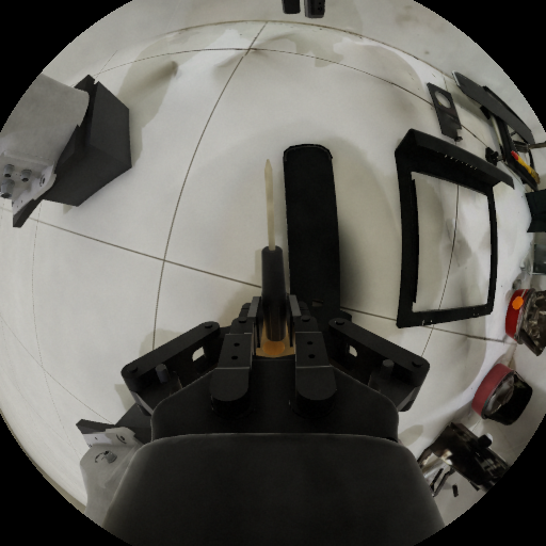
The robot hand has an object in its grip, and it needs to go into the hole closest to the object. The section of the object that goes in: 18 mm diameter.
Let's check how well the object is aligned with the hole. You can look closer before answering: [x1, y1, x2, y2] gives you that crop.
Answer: [210, 260, 340, 390]
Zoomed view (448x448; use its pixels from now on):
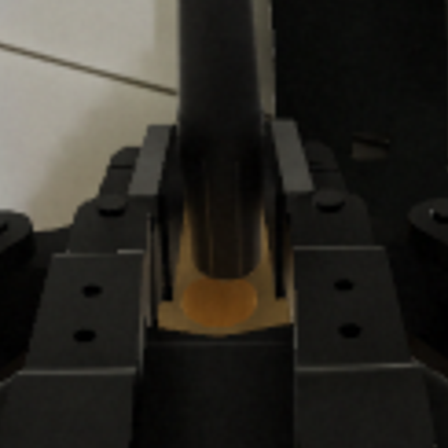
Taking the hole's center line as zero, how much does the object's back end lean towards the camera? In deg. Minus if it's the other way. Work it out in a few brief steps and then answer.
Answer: Leading end at [226, 259]
50 mm back along its center line: [219, 102]
If it were straight, that would be at [219, 84]
The difference has a component of 15.9 px nearer to the camera
At about 2.41 px/mm, that's 15.9 / 2.41 = 6.6 mm
Its back end leans asin(6.6 / 50) = 8° that way, so its leading end points further from the camera
Answer: 8
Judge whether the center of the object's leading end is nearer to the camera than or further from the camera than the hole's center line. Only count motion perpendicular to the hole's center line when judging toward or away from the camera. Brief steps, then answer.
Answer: Leading end at [226, 259], hole at [219, 299]
Gap along the axis ≈ 7.9 mm
Pushed straight in, it lands at [227, 281]
Its miss has a component of 17.5 px further from the camera
Scale that way ≈ 2.78 px/mm
Offset = 17.5 / 2.78 = 6.3 mm
Answer: Further
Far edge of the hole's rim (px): [218, 273]
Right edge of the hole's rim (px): [257, 297]
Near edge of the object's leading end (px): [228, 285]
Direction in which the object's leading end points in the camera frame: [0.04, 0.83, 0.55]
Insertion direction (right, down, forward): [0.04, 0.90, 0.44]
